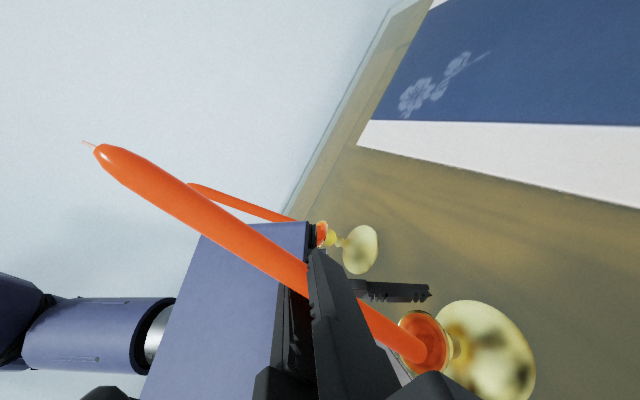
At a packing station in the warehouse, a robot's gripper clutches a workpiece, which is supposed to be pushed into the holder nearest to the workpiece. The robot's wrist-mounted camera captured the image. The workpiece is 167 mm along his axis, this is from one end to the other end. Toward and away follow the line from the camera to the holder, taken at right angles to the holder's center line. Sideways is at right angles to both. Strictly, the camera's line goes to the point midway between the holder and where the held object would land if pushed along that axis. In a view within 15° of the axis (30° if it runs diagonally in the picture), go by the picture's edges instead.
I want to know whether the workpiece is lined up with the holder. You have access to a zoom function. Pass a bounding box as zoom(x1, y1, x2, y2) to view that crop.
zoom(350, 250, 500, 400)
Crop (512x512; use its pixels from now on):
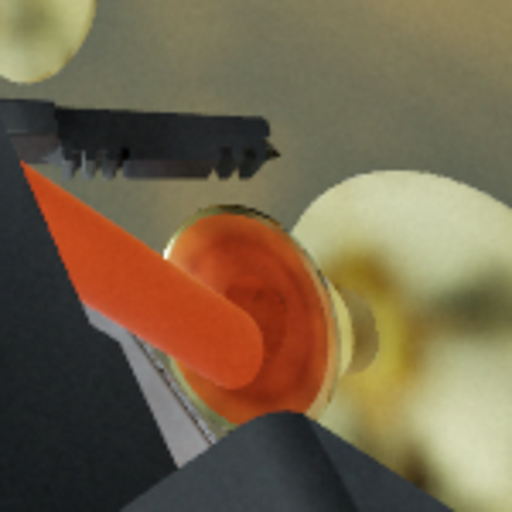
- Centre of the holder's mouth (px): [236, 314]
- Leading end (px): [232, 347]
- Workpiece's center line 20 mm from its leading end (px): [158, 300]
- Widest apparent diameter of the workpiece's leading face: 84 px
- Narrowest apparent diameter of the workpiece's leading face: 67 px
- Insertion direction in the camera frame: [0.81, 0.36, 0.47]
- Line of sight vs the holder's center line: 34°
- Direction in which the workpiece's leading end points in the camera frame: [0.71, 0.60, 0.36]
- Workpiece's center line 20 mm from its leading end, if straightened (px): [150, 340]
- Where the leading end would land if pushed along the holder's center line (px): [270, 351]
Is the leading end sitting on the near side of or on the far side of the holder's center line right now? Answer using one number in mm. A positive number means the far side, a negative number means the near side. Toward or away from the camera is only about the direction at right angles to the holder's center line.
-5.6
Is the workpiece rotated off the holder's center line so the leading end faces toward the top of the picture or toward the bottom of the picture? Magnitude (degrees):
15° down
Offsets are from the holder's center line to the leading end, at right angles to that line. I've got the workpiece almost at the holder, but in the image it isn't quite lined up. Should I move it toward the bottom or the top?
top
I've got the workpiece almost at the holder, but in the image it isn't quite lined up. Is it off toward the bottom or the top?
bottom
